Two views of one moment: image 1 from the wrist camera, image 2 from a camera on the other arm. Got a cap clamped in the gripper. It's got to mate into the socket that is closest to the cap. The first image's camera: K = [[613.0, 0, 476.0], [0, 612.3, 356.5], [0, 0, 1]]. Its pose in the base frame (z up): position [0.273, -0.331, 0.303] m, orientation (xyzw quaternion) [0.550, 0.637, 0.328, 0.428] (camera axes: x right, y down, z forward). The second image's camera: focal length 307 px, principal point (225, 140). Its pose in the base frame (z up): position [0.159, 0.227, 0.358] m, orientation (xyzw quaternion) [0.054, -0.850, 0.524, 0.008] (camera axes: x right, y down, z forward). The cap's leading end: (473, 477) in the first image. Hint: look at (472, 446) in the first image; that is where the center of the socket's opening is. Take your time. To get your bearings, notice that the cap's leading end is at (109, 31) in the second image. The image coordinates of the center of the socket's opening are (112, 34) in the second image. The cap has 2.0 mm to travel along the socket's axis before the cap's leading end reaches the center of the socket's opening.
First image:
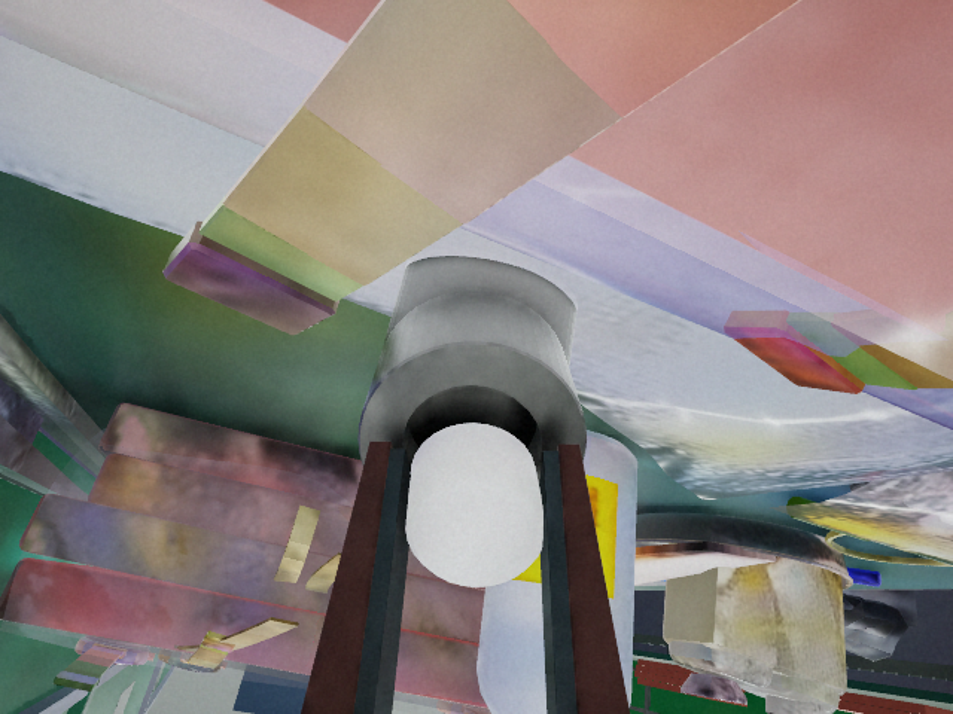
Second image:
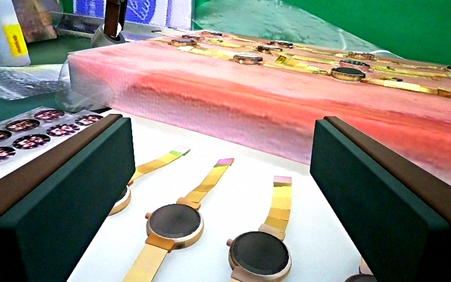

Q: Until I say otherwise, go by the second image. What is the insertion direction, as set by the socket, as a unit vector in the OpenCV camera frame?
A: [-0.68, 0.56, 0.48]
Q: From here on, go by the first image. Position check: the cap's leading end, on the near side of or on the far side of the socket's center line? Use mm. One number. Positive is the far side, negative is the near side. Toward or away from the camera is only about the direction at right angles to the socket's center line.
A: 6.8
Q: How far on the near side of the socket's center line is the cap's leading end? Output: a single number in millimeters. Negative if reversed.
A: -6.8
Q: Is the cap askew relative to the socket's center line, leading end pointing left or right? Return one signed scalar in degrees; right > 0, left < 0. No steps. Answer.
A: 1.3
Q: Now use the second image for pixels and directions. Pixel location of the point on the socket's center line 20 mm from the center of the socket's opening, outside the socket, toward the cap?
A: (118, 26)
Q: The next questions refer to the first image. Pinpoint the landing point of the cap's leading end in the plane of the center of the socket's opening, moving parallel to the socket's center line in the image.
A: (473, 472)
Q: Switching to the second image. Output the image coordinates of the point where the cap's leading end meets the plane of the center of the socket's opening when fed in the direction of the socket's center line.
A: (109, 32)
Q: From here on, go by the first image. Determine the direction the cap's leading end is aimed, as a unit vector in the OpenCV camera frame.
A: [0.02, -0.41, 0.91]
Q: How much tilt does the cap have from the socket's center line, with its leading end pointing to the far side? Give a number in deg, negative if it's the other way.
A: 1.2
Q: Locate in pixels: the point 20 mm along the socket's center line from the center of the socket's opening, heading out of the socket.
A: (472, 505)
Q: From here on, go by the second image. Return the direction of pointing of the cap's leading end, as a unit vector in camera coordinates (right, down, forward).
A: [-0.69, 0.56, 0.46]
